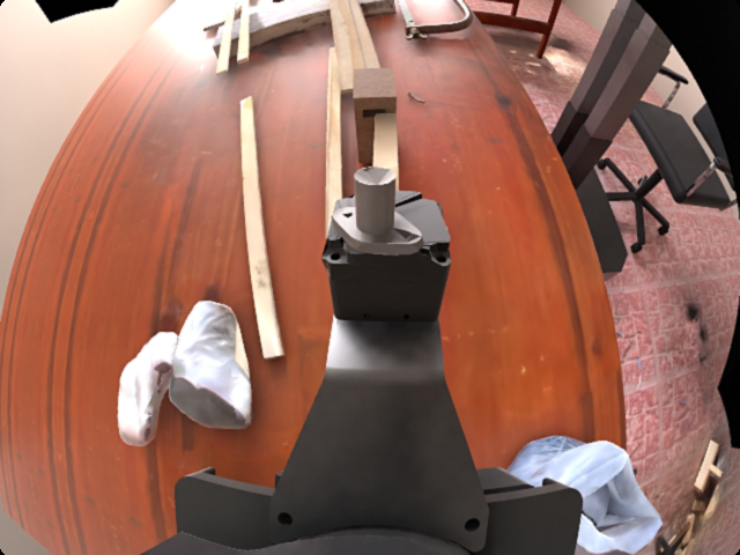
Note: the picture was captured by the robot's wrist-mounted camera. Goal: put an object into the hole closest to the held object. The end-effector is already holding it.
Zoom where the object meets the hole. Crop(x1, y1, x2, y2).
crop(310, 60, 430, 180)
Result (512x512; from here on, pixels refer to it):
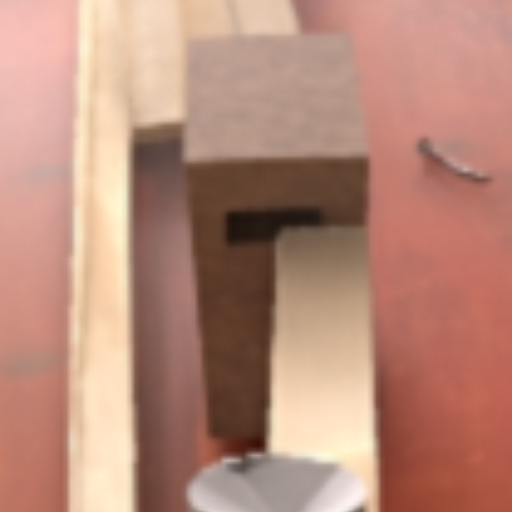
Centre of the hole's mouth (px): (274, 226)
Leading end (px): (323, 237)
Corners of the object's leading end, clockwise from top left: (277, 225), (368, 224), (368, 249), (279, 250)
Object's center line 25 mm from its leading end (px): (323, 329)
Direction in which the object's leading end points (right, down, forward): [0.03, -0.94, 0.34]
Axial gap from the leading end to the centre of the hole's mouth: 0 mm
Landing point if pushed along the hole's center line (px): (323, 236)
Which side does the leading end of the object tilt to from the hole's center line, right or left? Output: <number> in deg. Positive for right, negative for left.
4
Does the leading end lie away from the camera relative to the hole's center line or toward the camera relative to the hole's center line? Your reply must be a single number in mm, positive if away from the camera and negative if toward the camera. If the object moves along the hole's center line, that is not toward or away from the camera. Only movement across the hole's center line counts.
3
